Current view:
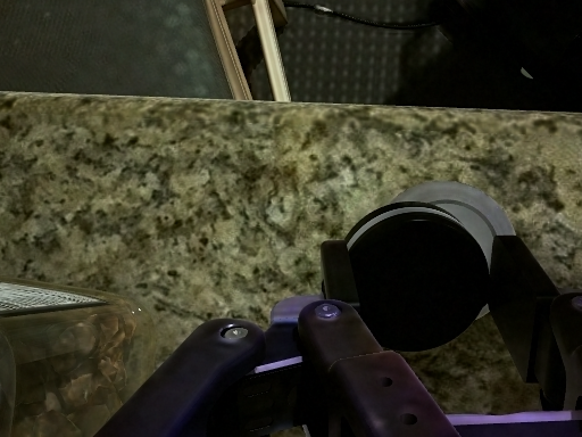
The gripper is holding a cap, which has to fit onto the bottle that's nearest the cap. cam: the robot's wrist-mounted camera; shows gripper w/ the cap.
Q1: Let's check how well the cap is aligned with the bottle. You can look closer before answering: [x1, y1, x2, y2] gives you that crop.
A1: [290, 140, 570, 420]
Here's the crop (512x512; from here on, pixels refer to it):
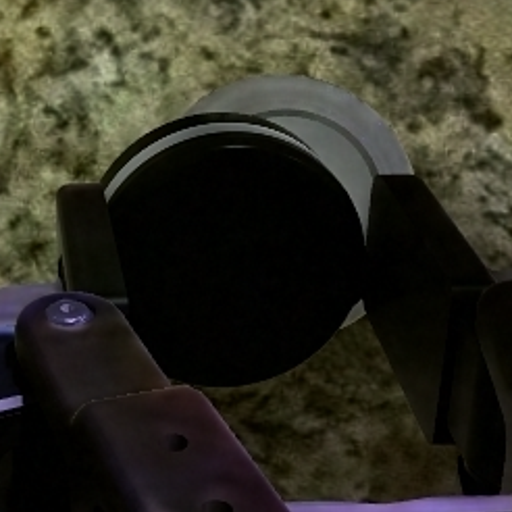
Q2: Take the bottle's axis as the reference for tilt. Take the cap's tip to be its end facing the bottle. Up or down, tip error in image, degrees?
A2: Up 23°
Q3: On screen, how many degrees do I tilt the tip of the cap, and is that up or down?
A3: 23°, down
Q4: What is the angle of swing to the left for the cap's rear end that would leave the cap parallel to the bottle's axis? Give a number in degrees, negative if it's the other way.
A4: 11
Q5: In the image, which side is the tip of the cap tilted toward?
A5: Left
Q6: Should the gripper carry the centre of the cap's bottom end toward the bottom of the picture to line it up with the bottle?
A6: No
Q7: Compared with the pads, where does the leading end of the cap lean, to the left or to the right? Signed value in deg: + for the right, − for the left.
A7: -1
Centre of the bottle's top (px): [286, 202]
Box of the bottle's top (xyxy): [190, 109, 384, 297]
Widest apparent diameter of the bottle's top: 194 px
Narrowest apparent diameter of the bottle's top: 186 px
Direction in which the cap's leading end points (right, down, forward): [-0.03, -0.32, 0.95]
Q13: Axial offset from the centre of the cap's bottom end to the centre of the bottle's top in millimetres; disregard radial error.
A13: Unclear from nearly end-on: roughly 13 to 34 mm. A look from the side would settle it.
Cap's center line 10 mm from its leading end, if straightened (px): [211, 233]
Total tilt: 26 degrees
